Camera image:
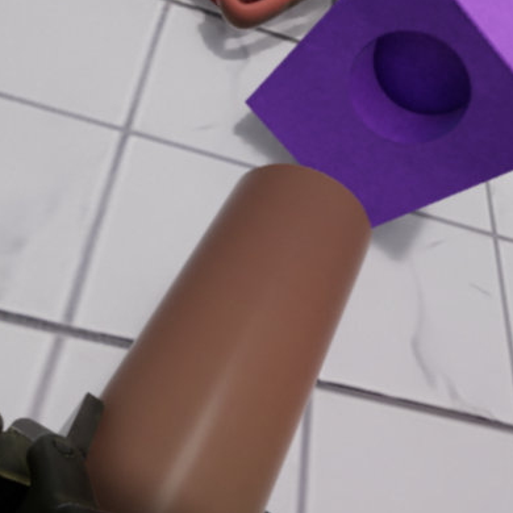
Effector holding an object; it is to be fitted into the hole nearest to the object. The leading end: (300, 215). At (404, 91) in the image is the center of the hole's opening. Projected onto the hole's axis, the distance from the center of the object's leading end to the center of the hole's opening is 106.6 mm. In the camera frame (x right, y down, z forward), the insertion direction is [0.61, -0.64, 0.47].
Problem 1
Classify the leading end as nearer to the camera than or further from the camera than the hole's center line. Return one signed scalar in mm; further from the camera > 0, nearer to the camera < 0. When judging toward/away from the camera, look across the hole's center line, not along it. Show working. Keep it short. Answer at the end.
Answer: Leading end at (300, 215), hole at (404, 91)
Gap along the axis ≈ 106.6 mm
Pushed straight in, it lands at (400, 97)
Its miss has a component of 7.9 px further from the camera
Scale that way ≈ 1.7 px/mm
Offset = 7.9 / 1.7 = 4.6 mm
Final answer: 4.6
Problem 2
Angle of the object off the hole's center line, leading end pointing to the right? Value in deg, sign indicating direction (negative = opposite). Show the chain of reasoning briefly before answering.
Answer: Leading end at (300, 215)
50 mm back along its center line: (254, 305)
If it were straight, that would be at (235, 293)
The difference has a component of 22.5 px to the right
At about 2.57 px/mm, that's 22.5 / 2.57 = 8.8 mm
Its tail end leans asin(8.8 / 50) = 10° that way, so its leading end points to the left
Final answer: -10
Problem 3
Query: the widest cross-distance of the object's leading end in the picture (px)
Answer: 142 px
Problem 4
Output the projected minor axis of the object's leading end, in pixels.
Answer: 88 px
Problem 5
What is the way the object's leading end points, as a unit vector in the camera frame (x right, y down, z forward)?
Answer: [0.46, -0.74, 0.49]
